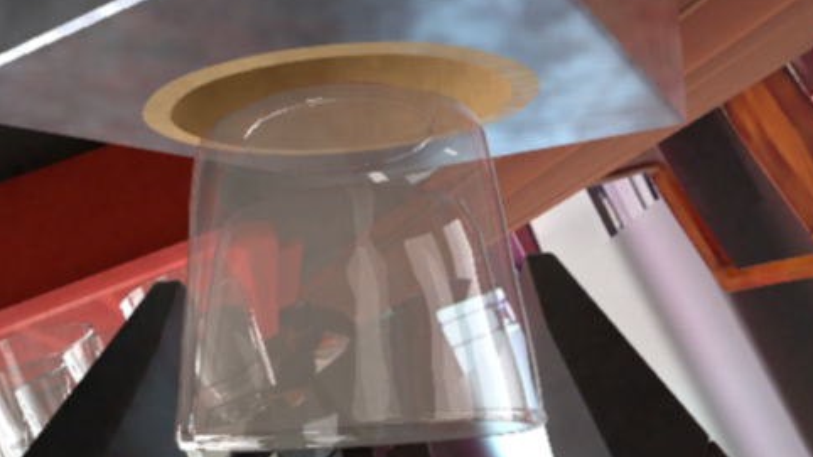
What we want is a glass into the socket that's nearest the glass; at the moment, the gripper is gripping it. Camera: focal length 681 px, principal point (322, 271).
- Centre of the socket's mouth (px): (340, 113)
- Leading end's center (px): (342, 135)
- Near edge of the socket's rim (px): (336, 55)
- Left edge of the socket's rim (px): (174, 125)
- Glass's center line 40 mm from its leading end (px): (355, 383)
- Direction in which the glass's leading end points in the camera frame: [-0.04, -0.98, 0.19]
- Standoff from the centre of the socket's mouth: 4.2 mm
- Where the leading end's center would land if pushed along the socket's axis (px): (340, 109)
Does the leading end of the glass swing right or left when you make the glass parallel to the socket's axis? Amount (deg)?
Left, 0.5°
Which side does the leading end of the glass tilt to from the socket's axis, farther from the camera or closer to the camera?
Farther
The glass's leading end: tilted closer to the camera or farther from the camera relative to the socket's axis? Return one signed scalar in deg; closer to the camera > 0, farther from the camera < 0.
-9.1
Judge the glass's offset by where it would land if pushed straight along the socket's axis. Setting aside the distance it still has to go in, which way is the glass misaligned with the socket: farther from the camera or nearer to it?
Nearer
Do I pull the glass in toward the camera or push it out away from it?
Push it out away from the camera, 2.5 mm.
